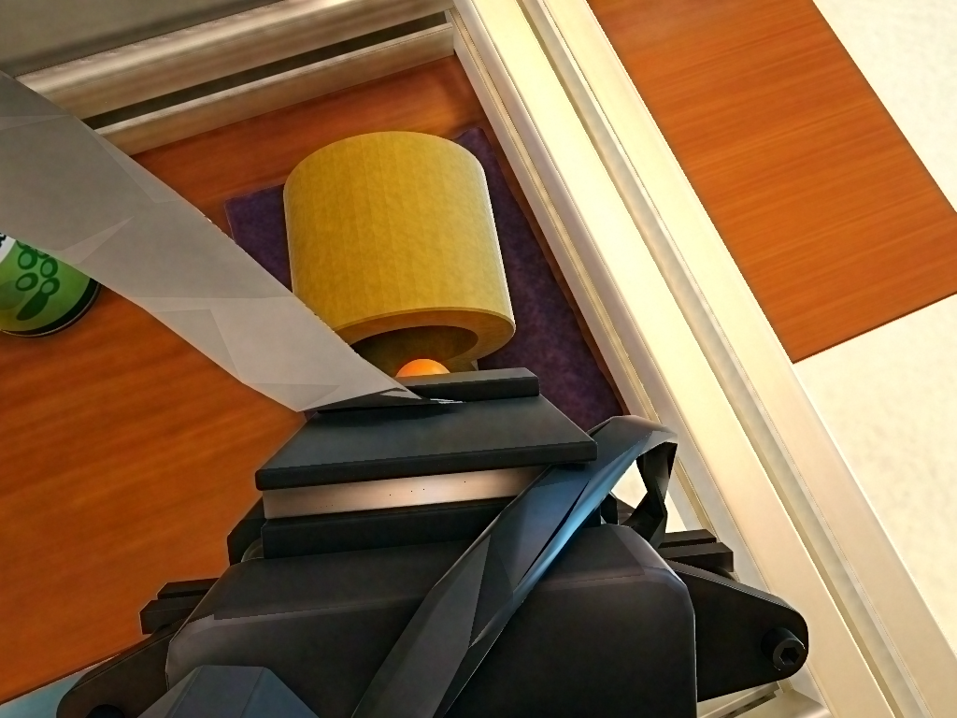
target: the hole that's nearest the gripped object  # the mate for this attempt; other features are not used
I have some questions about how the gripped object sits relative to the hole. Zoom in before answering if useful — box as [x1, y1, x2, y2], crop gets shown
[210, 160, 520, 470]
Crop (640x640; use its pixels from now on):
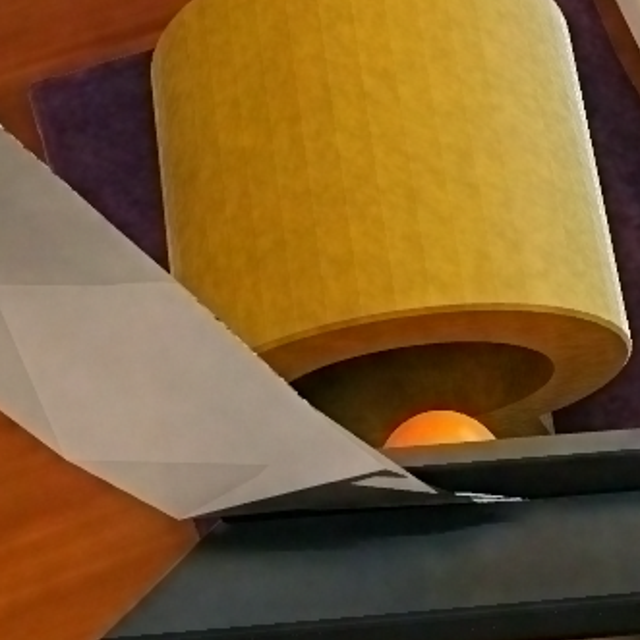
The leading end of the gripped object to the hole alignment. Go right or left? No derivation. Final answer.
Left
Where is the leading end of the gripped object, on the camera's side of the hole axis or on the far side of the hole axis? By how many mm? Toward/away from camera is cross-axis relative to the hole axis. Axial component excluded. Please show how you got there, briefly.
Leading end at (433, 411), hole at (414, 391)
Gap along the axis ≈ 6.8 mm
Pushed straight in, it lands at (425, 355)
Its miss has a component of 34.3 px towards the camera
Scale that way ≈ 2.5 px/mm
Offset = 34.3 / 2.5 = 13.7 mm
So: Camera's side, 13.7 mm
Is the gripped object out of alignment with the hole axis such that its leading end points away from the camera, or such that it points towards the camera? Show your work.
If it were straight, the gripped object would be seen about 74° from end-on
It's seen about 84° from end-on
Its rear end leans 84 - 74 = 10° away from the camera, so its leading end points towards the camera
So: Towards
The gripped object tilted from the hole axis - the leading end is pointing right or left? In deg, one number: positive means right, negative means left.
1
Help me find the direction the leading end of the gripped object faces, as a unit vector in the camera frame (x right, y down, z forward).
[-0.14, -0.99, 0.10]
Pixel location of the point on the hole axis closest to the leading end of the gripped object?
(422, 443)
